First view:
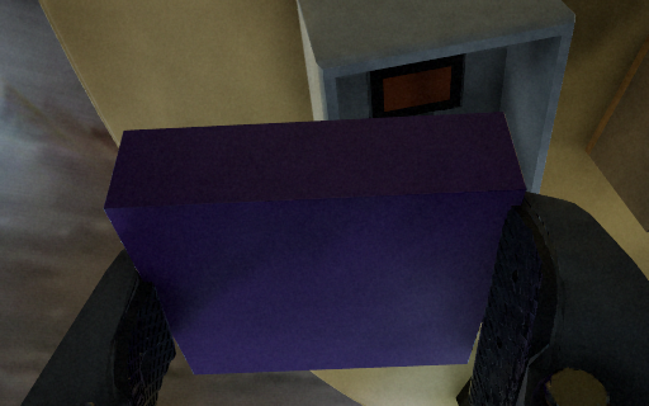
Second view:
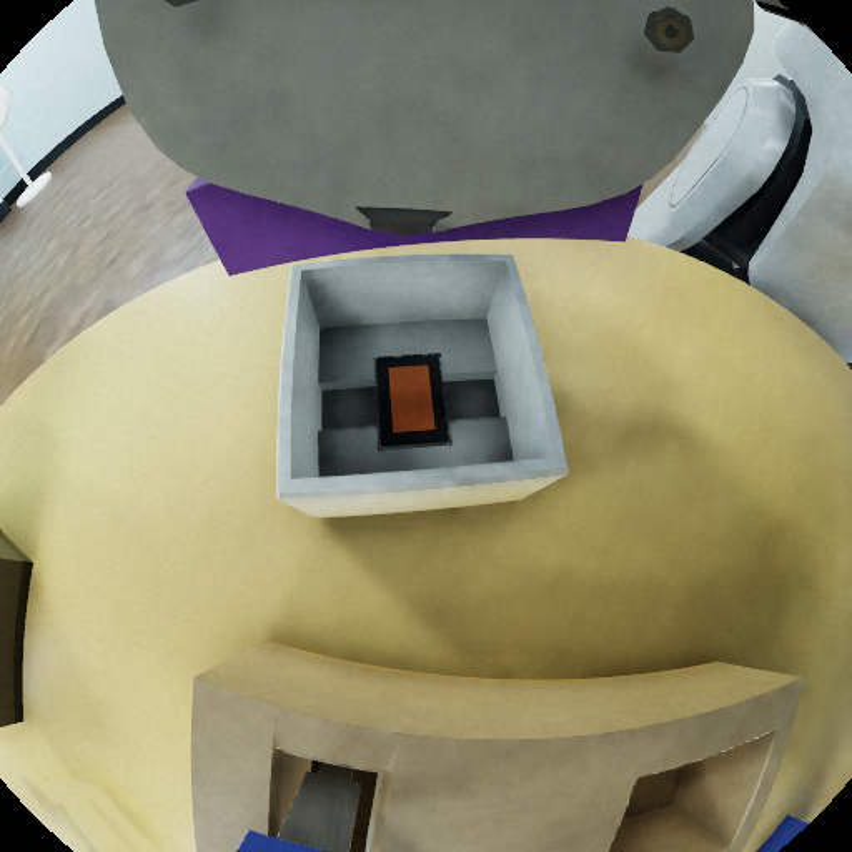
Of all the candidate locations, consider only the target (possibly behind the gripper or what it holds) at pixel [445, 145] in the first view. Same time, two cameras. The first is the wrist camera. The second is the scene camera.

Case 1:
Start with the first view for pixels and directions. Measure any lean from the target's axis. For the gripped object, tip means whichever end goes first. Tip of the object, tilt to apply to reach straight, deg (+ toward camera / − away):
-4°
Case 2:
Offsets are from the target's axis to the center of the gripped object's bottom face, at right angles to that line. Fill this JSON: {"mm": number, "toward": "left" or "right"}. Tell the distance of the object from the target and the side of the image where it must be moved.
{"mm": 33, "toward": "right"}
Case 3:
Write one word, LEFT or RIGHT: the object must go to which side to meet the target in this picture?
RIGHT
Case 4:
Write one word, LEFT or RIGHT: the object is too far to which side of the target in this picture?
LEFT
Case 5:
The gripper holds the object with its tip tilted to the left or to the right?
The tip is tilted to the right.
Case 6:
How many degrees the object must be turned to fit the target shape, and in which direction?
3° counterclockwise
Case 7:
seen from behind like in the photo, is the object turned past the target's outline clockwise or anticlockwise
clockwise
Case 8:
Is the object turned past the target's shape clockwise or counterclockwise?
clockwise
